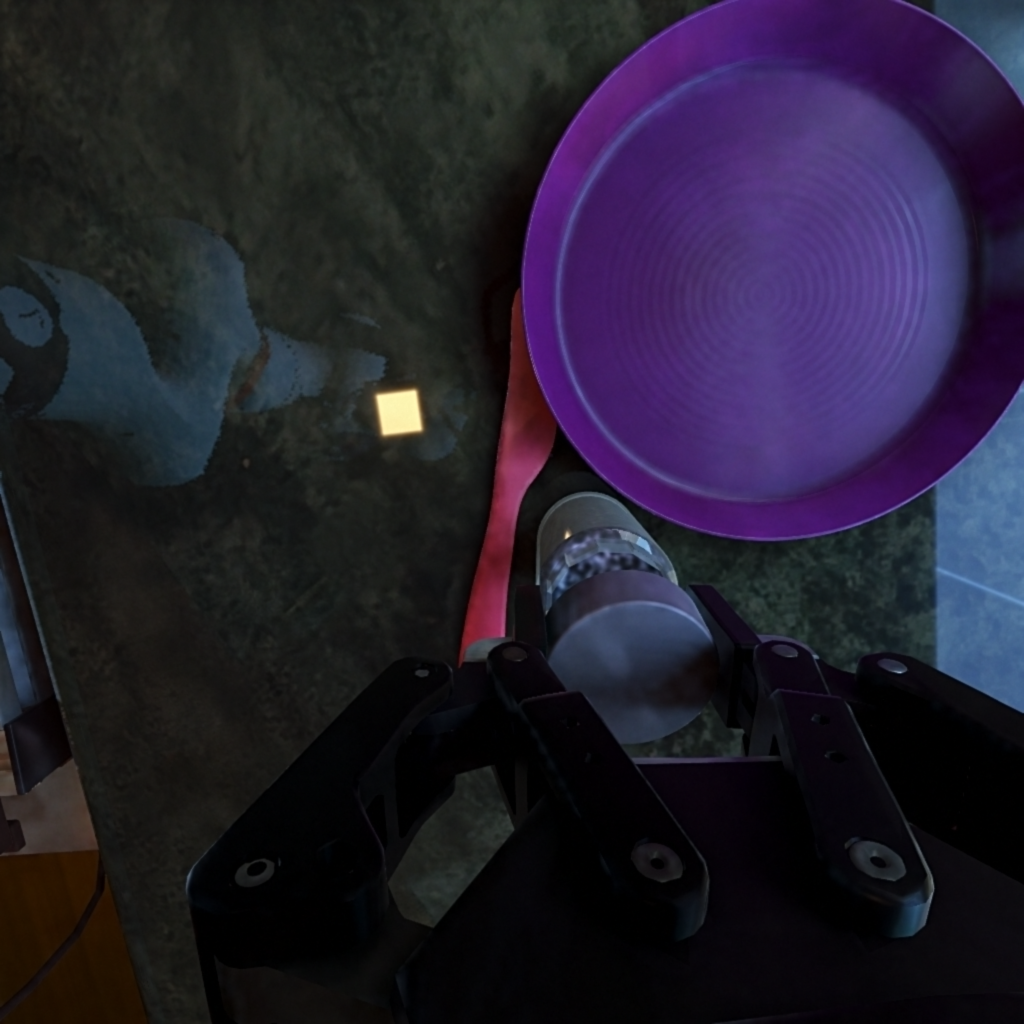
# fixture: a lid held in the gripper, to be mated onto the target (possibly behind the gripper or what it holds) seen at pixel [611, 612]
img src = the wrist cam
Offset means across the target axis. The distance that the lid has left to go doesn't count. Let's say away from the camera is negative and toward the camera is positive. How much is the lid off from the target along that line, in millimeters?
-5.3 mm
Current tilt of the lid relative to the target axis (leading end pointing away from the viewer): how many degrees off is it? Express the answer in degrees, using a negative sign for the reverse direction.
-14
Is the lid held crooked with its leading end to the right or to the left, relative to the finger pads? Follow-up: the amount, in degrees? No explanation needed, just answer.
0°
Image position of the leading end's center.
[620, 640]
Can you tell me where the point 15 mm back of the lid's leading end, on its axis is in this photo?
[631, 678]
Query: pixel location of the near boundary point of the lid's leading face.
[596, 573]
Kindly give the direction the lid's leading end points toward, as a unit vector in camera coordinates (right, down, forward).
[-0.01, -0.40, 0.92]
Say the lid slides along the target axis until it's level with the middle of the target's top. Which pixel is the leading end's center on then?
[616, 629]
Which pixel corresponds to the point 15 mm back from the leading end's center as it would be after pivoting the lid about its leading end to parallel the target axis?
[628, 665]
